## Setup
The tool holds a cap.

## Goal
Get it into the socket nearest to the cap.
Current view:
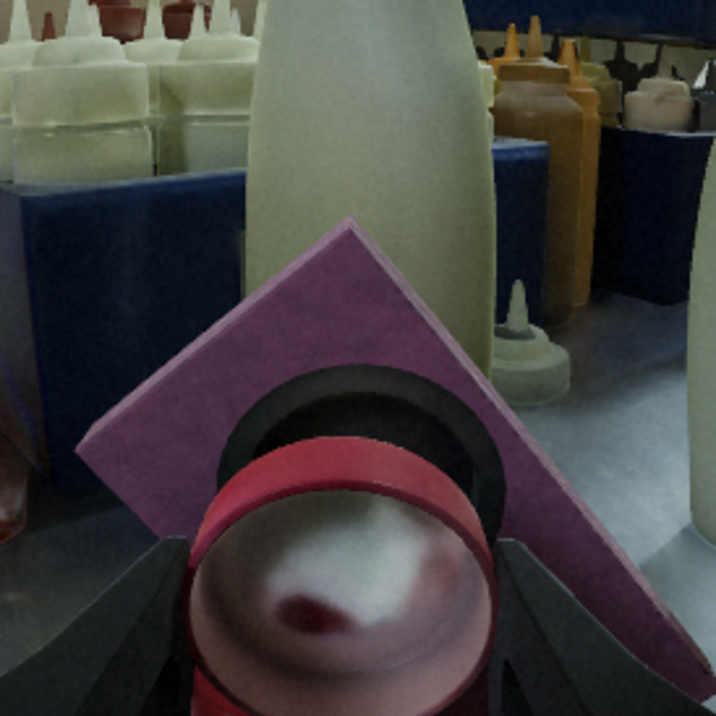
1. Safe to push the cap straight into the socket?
No. Shift the cap 2 mm right and 9 mm to the far side. Then push it straight in.
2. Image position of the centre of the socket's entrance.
(360, 500)
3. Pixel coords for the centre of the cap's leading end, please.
(341, 560)
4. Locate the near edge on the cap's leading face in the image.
(348, 431)
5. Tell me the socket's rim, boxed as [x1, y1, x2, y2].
[243, 391, 477, 596]
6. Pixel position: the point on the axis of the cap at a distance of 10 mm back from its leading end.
(340, 603)
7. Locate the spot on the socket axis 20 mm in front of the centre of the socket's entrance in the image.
(358, 564)
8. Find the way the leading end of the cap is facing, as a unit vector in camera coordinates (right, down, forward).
[0.00, -0.28, 0.96]
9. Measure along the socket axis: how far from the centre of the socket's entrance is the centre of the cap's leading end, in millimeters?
33 mm
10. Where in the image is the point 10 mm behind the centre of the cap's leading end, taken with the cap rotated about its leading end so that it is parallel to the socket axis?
(338, 604)
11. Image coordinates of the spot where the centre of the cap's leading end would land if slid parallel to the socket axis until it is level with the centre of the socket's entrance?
(349, 452)
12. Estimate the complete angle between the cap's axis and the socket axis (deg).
1
